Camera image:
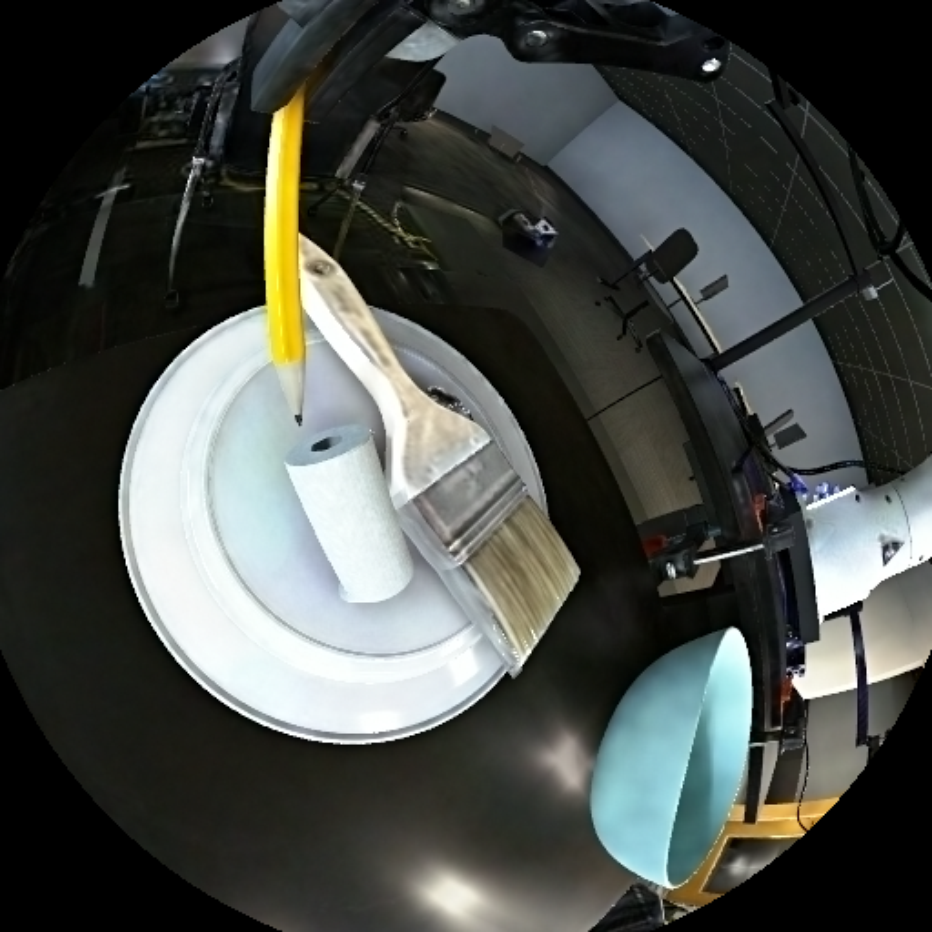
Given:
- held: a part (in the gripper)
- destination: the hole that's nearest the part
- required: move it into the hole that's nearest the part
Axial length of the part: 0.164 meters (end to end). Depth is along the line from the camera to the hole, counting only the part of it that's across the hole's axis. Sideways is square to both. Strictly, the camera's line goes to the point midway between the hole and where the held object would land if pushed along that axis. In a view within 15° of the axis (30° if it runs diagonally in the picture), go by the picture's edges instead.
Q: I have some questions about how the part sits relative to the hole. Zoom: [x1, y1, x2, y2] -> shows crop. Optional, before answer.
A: [130, 310, 410, 590]
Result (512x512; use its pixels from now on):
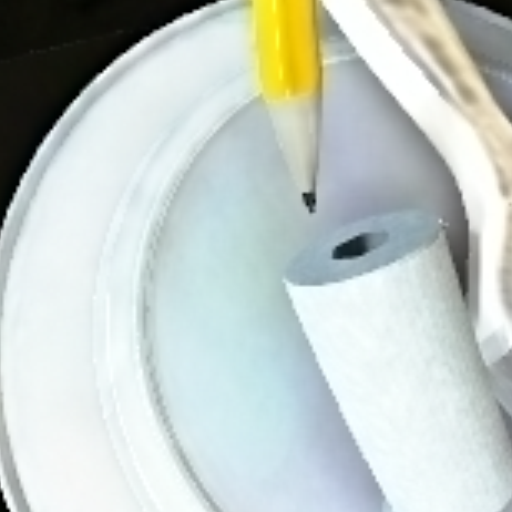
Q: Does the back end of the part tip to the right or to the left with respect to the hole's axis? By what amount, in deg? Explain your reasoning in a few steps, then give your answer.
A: Leading end at (312, 213)
20 mm back along its center line: (287, 39)
If it were straight, that would be at (261, 45)
The difference has a component of 27.1 px to the right
At about 9.01 px/mm, that's 27.1 / 9.01 = 3.0 mm
Its back end leans asin(3.0 / 20) = 9° that way, so its leading end points to the left
So: Right, 9°
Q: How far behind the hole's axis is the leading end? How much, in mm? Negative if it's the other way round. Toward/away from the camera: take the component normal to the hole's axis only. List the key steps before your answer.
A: Leading end at (312, 213), hole at (360, 244)
Gap along the axis ≈ 7.2 mm
Pushed straight in, it lands at (332, 269)
Its miss has a component of 12.7 px toward the viewer
Scale that way ≈ 2.62 px/mm
Offset = 12.7 / 2.62 = 4.8 mm
So: -4.8
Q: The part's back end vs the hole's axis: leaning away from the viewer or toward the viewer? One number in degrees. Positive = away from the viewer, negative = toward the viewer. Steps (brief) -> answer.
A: If it were straight, the part would be seen about 76° from end-on
It's seen about 81° from end-on
Its back end leans 81 - 76 = 5° away from the viewer, so its leading end points toward the viewer
So: +5
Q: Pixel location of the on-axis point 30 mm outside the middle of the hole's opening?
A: (292, 11)
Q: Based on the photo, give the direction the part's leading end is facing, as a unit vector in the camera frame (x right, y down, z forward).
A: [0.07, 0.94, 0.34]
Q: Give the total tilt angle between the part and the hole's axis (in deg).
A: 10°
